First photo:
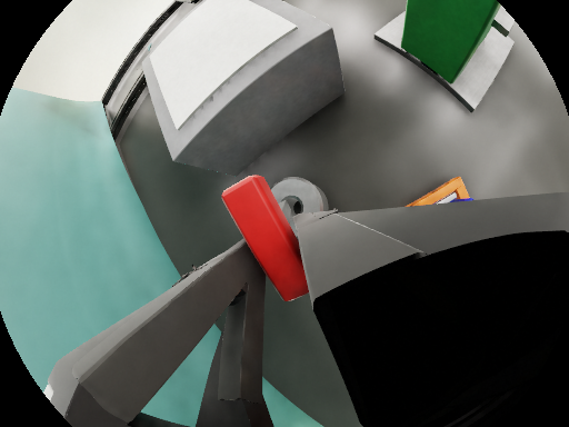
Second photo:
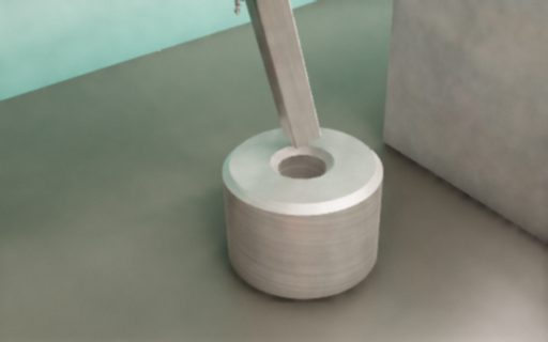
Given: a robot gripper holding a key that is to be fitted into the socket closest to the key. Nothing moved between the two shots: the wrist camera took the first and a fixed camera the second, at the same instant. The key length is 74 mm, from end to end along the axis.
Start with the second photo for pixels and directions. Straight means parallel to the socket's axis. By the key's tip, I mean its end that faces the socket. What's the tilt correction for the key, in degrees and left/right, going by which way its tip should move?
10° left

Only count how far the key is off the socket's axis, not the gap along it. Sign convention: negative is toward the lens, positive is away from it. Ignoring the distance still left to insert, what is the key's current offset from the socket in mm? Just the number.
4

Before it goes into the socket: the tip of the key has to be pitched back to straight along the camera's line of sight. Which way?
Toward the lens

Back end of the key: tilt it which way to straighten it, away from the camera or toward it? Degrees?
Away from the camera, 16°

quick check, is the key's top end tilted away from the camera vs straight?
no
